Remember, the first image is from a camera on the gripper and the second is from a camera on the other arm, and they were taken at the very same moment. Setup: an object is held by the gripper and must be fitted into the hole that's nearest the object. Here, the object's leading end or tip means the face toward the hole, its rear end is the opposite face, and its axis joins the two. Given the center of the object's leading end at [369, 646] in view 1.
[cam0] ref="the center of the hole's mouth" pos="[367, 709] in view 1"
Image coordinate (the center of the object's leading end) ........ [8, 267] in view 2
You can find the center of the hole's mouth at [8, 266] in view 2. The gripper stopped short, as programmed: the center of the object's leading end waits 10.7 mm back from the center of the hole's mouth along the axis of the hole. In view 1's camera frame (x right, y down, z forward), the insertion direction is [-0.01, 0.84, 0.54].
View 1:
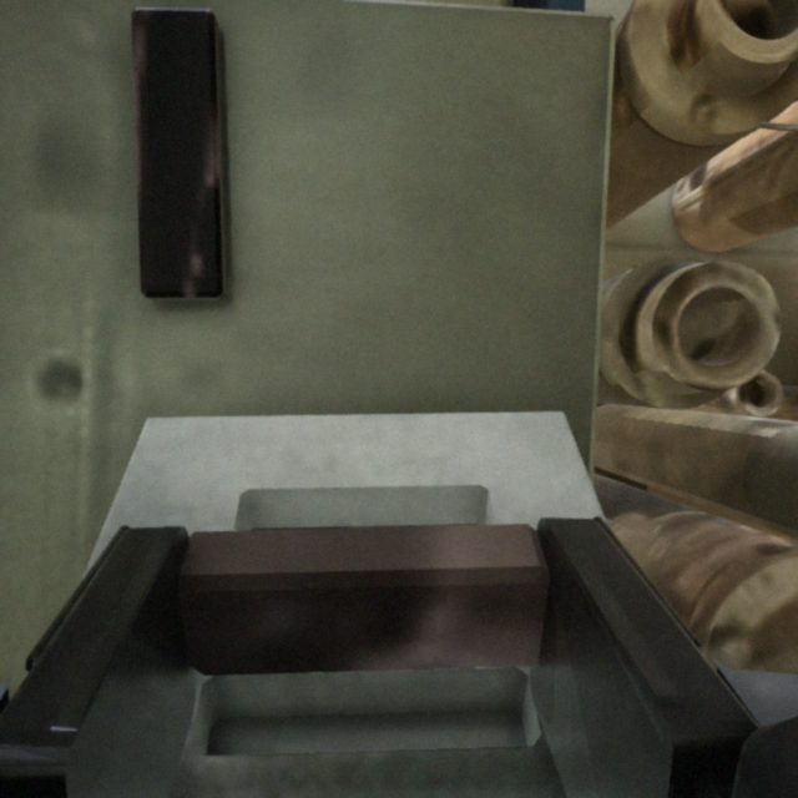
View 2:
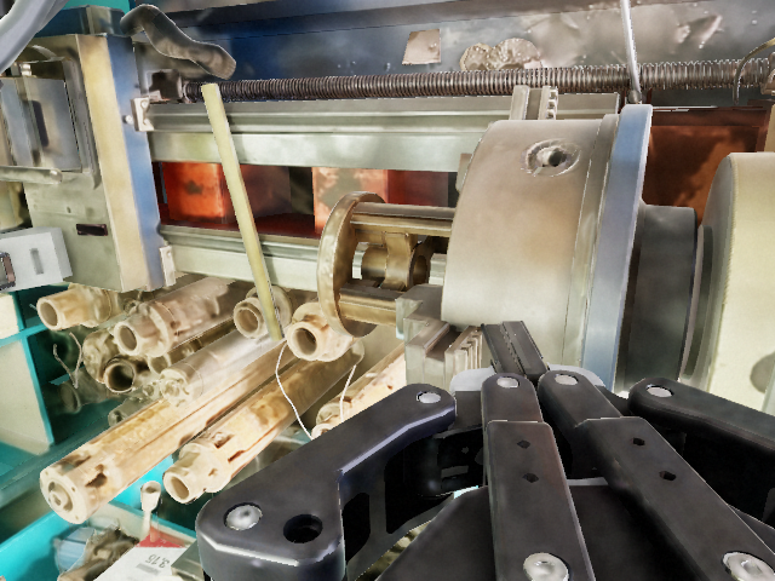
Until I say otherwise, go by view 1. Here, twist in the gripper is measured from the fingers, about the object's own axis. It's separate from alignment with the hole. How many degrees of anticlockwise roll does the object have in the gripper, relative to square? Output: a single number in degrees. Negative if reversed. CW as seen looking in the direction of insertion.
0

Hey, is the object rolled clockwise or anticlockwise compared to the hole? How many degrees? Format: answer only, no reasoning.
0 degrees

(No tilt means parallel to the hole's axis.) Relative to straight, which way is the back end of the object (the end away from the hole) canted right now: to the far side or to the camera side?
Far side

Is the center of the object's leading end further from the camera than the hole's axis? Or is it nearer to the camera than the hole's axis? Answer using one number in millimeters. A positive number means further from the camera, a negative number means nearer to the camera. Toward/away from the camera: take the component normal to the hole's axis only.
0.4
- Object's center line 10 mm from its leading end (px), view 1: [367, 579]
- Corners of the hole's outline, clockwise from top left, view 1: [204, 675], [526, 667], [543, 745], [187, 756]
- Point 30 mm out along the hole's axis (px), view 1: [363, 518]
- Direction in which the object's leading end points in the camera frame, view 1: [0.00, 0.87, 0.50]
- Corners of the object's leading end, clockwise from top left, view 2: [0, 255], [8, 254], [15, 279], [8, 281]
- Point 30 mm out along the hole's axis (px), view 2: [7, 270]
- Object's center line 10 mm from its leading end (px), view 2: [8, 269]
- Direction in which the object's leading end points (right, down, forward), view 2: [-0.58, -0.20, 0.79]
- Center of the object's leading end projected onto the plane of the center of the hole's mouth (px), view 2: [8, 266]
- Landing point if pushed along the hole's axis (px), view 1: [370, 705]
